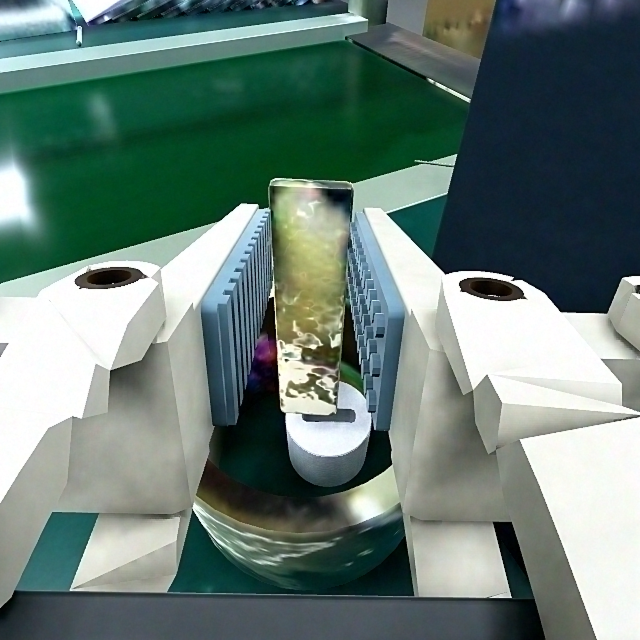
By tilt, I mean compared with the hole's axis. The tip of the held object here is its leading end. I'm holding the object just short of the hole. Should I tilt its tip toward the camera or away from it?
Away from the camera.
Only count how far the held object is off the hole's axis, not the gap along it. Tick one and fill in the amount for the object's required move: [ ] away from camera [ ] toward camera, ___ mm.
Away from camera, 6 mm
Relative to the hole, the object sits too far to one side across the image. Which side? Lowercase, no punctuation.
left
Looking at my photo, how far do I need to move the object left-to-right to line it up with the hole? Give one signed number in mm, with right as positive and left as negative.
+7 mm
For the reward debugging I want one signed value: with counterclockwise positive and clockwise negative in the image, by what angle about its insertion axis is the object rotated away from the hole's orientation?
-2°
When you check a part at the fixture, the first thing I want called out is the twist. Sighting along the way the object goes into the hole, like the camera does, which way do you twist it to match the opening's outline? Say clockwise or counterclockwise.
counterclockwise
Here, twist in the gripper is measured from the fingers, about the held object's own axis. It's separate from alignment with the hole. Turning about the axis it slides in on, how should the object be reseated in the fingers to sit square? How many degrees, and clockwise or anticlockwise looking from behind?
3 degrees anticlockwise
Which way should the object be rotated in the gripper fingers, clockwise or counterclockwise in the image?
Counterclockwise
